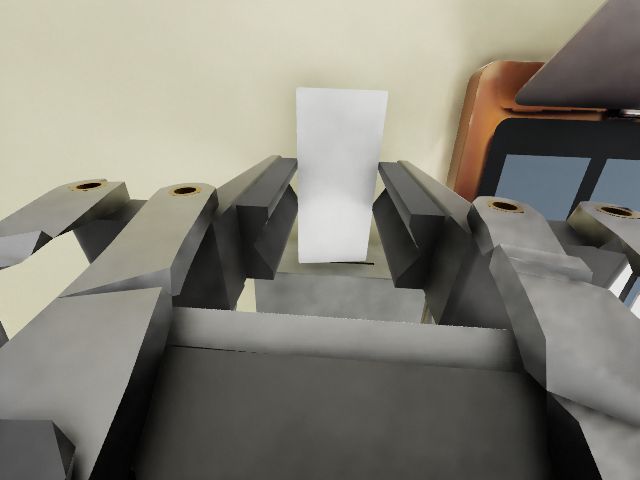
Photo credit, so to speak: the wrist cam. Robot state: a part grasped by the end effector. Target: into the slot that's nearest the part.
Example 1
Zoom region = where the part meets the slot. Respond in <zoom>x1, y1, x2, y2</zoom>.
<zoom>190, 50, 480, 340</zoom>
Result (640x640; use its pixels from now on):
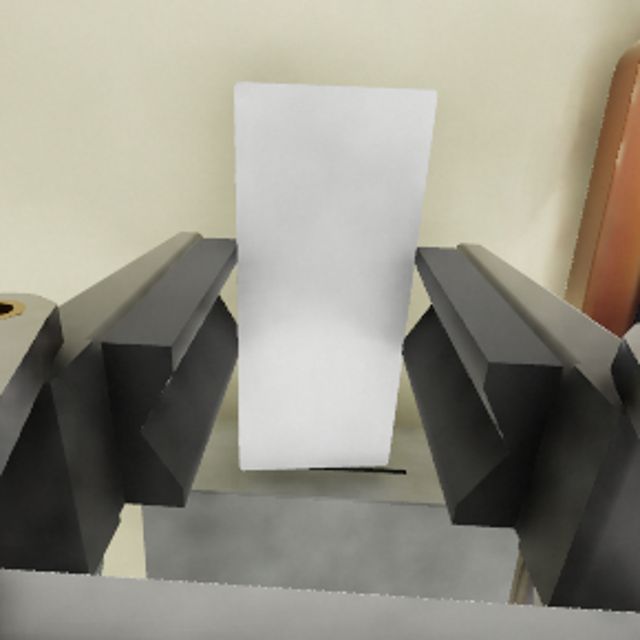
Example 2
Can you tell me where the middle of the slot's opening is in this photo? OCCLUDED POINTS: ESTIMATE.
[331, 468]
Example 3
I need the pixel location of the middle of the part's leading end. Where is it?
[314, 466]
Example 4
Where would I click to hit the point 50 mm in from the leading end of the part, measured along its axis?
[328, 239]
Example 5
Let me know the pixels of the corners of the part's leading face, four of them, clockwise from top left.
[239, 467], [386, 462], [387, 465], [239, 470]
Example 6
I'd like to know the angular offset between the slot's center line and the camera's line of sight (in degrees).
64.1°
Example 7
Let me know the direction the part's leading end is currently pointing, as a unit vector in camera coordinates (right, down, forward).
[-0.03, 0.88, 0.46]
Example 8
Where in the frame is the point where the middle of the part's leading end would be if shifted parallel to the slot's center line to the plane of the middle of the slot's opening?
[313, 477]
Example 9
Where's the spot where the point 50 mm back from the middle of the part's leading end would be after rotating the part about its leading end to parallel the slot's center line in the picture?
[327, 236]
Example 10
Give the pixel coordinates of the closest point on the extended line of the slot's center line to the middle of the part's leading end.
[332, 457]
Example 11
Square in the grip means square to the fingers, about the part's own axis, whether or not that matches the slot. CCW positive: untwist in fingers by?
-9.7°
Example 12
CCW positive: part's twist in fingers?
+9.7°
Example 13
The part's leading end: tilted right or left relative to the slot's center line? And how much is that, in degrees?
Left, 0.4°
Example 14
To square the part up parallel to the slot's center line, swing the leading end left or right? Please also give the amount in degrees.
Right, 0.4°
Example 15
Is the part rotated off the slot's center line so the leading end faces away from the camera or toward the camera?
Away
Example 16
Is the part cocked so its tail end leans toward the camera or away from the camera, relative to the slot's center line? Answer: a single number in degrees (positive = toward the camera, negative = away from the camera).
+6.5
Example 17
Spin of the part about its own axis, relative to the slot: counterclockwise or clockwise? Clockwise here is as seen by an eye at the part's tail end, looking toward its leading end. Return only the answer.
Counterclockwise
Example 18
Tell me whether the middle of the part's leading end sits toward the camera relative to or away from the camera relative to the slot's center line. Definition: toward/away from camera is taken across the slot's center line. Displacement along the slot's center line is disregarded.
Toward
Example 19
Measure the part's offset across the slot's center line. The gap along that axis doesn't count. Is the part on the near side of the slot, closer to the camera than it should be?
Yes
